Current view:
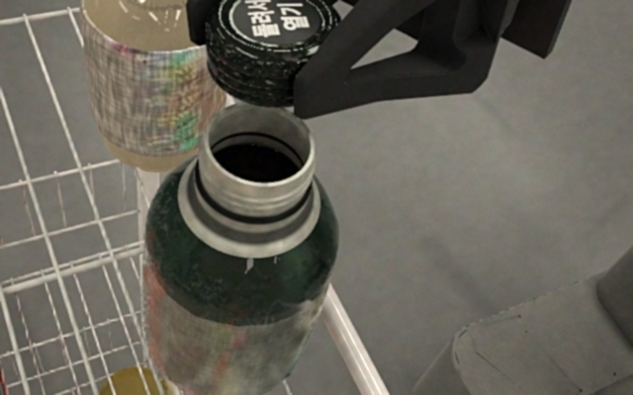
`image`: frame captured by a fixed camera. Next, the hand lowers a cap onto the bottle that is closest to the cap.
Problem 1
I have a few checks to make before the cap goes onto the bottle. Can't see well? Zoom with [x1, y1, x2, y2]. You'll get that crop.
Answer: [130, 0, 430, 300]
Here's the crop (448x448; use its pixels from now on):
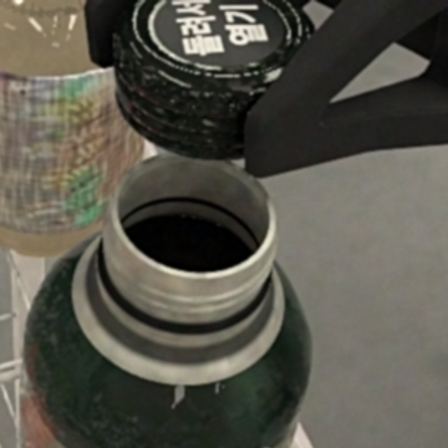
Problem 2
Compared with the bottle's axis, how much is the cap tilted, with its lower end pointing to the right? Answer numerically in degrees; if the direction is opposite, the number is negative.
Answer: 6
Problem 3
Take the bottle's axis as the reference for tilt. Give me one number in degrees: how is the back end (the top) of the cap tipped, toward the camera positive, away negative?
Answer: -4°
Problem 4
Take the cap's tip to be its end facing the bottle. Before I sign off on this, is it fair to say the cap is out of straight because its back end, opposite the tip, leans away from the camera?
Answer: Yes
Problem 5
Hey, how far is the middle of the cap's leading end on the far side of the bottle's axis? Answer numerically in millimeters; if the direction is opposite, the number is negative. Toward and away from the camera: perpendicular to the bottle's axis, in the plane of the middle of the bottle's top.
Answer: 18.9
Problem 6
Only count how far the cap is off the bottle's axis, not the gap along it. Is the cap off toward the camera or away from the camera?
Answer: away from the camera
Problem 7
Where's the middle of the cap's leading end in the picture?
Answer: [214, 96]
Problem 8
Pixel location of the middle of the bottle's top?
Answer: [194, 211]
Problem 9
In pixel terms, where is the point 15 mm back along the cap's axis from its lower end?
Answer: [218, 31]
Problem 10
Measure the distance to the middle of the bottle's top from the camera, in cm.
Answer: 20.6 cm
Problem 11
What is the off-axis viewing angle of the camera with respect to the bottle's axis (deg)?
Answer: 41°
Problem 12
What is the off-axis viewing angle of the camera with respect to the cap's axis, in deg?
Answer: 52°
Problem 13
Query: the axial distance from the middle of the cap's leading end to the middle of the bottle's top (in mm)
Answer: 12.2 mm
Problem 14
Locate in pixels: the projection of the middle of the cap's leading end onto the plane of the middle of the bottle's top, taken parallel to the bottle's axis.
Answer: [206, 141]
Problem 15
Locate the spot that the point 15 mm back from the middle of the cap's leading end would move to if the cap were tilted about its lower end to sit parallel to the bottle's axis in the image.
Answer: [226, 36]
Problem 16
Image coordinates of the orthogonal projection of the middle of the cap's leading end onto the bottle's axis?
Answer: [203, 167]
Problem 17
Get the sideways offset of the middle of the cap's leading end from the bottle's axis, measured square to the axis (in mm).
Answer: 18.9 mm
